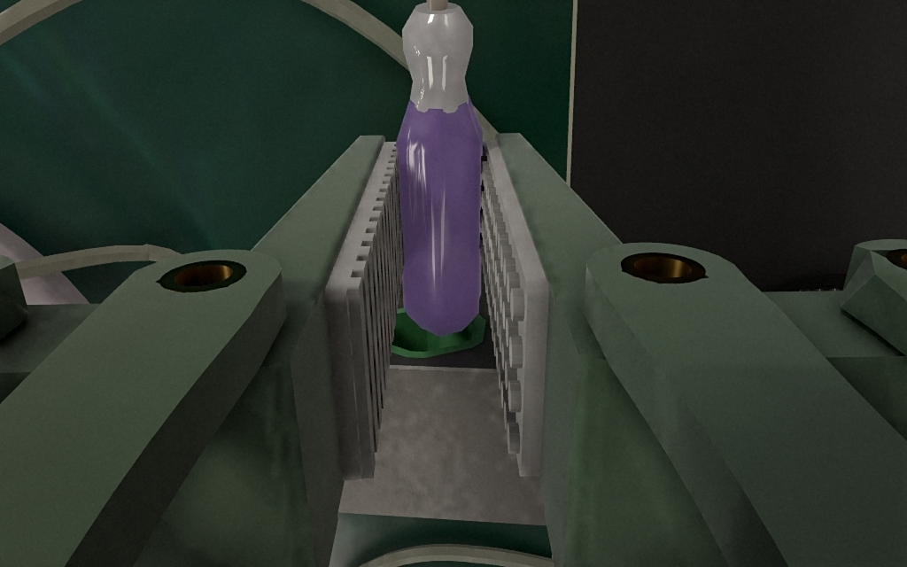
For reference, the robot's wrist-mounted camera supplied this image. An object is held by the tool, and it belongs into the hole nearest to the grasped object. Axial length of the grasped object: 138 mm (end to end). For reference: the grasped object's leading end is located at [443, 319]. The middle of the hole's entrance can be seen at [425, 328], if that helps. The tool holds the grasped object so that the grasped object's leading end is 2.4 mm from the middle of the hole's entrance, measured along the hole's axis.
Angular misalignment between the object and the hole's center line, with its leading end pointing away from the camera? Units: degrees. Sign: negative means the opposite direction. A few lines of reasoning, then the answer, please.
If it were straight, the object would be seen about 66° from end-on
It's seen about 49° from end-on
Its tail end leans 66 - 49 = 17° toward the camera, so its leading end points away from the camera
Answer: +17
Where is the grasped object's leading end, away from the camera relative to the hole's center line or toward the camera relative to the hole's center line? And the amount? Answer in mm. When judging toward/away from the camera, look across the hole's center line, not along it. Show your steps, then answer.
Leading end at [443, 319], hole at [425, 328]
Gap along the axis ≈ 2.4 mm
Pushed straight in, it lands at [443, 329]
Its miss has a component of 1.8 px toward the camera
Scale that way ≈ 2.04 px/mm
Offset = 1.8 / 2.04 = 0.9 mm
Answer: Toward, 0.9 mm
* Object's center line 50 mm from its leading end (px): [438, 85]
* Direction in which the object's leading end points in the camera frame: [0.00, 0.79, 0.61]
